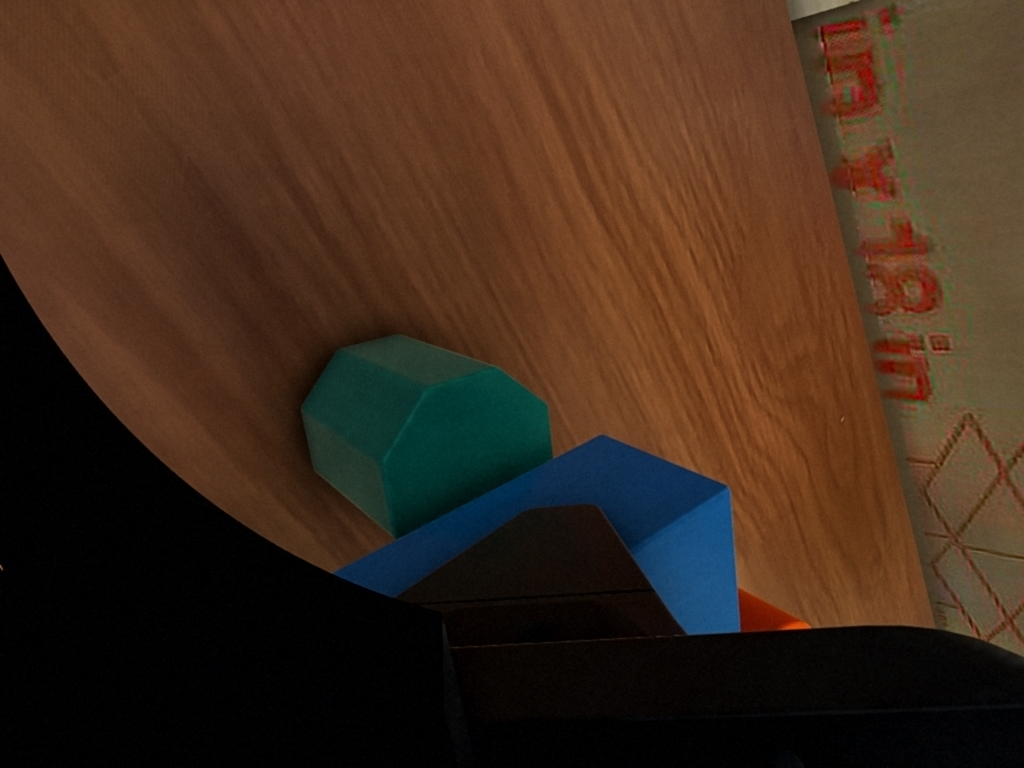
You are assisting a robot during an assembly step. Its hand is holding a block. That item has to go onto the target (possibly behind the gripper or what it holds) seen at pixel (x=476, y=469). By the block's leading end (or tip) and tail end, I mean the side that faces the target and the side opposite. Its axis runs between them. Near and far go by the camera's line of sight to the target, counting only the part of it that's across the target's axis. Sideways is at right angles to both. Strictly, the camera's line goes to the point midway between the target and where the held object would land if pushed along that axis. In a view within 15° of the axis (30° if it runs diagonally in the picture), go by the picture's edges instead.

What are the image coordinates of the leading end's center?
(480, 573)

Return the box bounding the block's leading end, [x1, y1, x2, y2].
[288, 432, 620, 737]

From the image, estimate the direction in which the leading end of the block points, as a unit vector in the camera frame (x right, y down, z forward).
[-0.57, -0.22, 0.79]

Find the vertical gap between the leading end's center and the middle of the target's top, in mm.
11.5

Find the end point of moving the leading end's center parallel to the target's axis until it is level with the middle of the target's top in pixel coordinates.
(446, 547)

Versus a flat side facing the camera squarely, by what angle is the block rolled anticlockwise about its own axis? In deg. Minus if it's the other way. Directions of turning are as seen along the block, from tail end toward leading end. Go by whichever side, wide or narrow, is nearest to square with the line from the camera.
-31

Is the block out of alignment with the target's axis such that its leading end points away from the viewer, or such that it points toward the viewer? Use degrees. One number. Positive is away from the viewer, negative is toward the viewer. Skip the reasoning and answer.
-1

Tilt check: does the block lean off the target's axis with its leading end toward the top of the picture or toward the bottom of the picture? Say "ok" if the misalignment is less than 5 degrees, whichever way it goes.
ok

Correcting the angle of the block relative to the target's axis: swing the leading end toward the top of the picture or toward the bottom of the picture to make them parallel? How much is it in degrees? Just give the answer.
1 degree down
